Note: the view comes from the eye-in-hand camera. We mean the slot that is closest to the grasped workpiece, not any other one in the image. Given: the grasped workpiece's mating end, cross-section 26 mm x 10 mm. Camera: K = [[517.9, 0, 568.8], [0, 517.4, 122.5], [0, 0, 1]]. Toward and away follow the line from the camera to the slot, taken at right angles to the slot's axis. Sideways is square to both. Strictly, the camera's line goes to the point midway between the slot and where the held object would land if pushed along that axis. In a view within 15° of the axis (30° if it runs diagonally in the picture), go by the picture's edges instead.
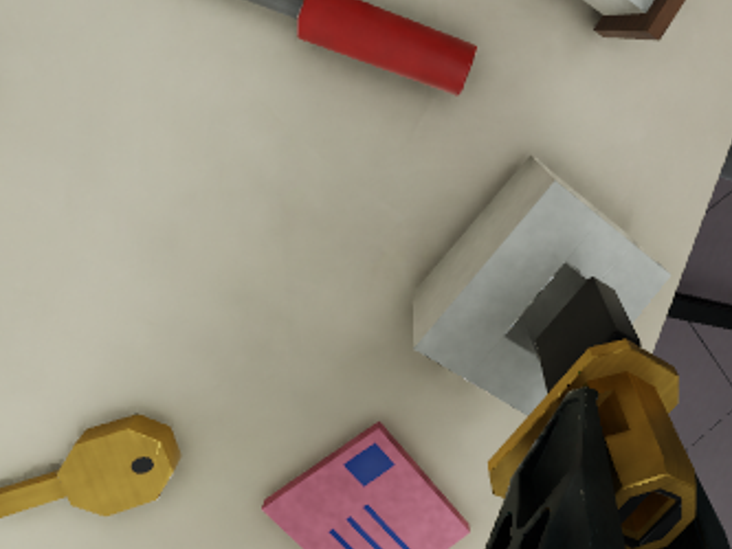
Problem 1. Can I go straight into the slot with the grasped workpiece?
No. Tilt the grasped workpiece's tail end 7 degrees to the right and 6 degrees nearer to the camera, pivoting on its leading end. Twist it 4 degrees clockwise, as seen from its tail end. Shift the grasped workpiece 5.4 mm to the left and 7.1 mm further from the camera. Then guide it straight in.
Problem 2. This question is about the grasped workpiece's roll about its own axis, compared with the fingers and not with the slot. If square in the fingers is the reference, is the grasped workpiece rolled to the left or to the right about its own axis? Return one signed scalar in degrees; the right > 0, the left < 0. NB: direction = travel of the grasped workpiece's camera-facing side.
-1
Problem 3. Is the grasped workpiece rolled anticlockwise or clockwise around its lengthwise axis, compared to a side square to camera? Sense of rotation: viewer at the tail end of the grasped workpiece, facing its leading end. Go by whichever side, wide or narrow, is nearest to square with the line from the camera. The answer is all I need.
anticlockwise
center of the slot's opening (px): [551, 309]
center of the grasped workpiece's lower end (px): [574, 314]
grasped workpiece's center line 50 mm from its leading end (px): [633, 482]
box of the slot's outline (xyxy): [504, 261, 596, 356]
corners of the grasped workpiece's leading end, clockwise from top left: [590, 273], [616, 288], [558, 353], [532, 340]
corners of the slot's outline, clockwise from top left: [565, 261], [596, 284], [537, 356], [504, 335]
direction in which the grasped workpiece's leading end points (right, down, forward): [-0.22, -0.32, 0.92]
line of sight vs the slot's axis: 34 degrees
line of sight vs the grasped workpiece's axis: 41 degrees
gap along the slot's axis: 18.7 mm
